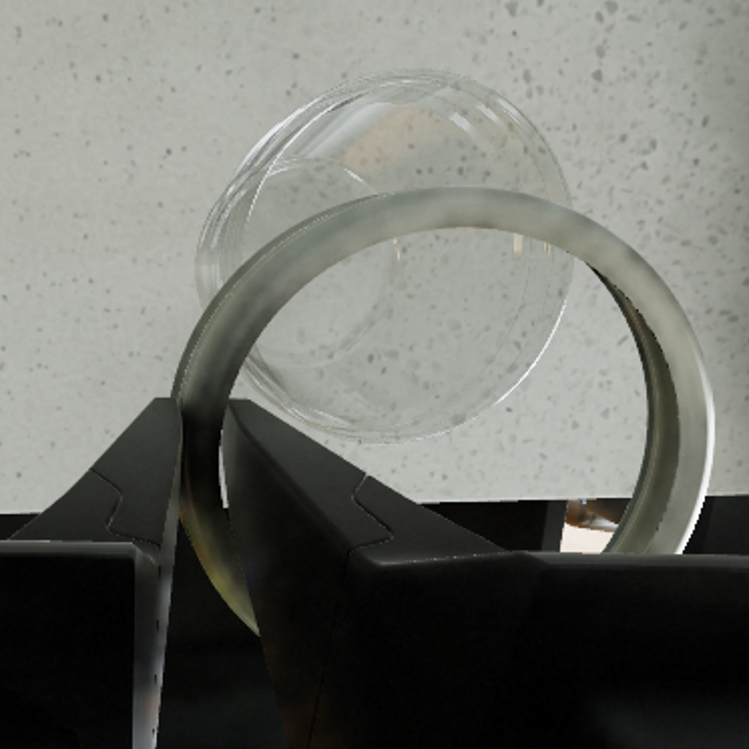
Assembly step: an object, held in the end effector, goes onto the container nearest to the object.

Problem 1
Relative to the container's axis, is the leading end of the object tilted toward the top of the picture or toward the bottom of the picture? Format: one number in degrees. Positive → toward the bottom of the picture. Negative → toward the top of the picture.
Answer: 1
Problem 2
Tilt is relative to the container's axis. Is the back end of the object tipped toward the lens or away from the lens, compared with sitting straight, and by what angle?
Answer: Toward the lens, 9°
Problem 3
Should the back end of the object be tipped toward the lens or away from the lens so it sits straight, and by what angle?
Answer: Away from the lens, 9°
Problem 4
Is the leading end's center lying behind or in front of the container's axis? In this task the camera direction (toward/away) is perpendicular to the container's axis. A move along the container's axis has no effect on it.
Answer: in front
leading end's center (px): [406, 438]
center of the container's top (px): [410, 266]
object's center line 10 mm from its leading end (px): [431, 451]
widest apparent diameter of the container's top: 383 px
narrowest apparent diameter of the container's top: 339 px
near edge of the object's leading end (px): [171, 389]
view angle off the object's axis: 27 degrees
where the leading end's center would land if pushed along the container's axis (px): [339, 407]
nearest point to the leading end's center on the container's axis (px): [495, 266]
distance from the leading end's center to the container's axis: 34.7 mm
